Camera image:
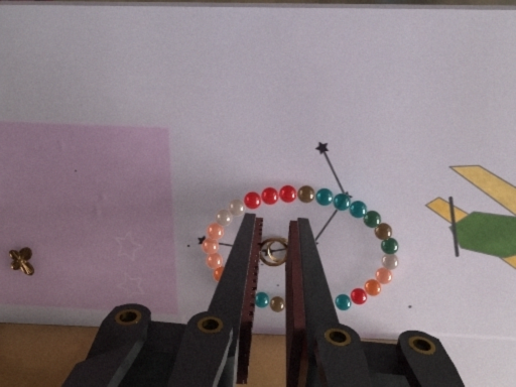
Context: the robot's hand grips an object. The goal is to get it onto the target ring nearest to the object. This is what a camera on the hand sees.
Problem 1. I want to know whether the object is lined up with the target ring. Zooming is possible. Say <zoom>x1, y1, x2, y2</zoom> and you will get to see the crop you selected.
<zoom>230, 190, 340, 300</zoom>
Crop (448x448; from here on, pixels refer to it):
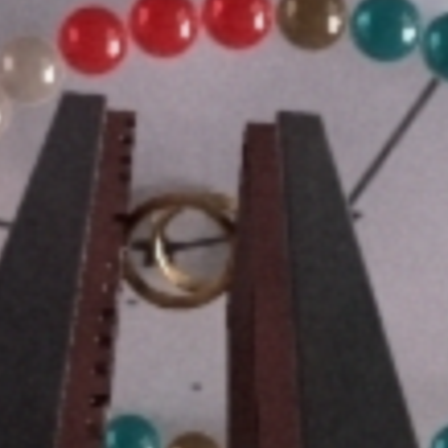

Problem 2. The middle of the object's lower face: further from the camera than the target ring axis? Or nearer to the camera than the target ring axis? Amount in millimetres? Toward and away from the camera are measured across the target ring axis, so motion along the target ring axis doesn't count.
nearer, 10 mm

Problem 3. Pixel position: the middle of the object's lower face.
(175, 247)

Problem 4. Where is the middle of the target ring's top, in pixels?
(207, 251)

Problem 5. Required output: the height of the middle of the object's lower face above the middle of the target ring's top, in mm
17 mm

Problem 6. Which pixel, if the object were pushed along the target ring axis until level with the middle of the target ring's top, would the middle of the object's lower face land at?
(180, 172)

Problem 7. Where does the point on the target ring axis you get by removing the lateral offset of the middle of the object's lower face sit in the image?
(205, 332)
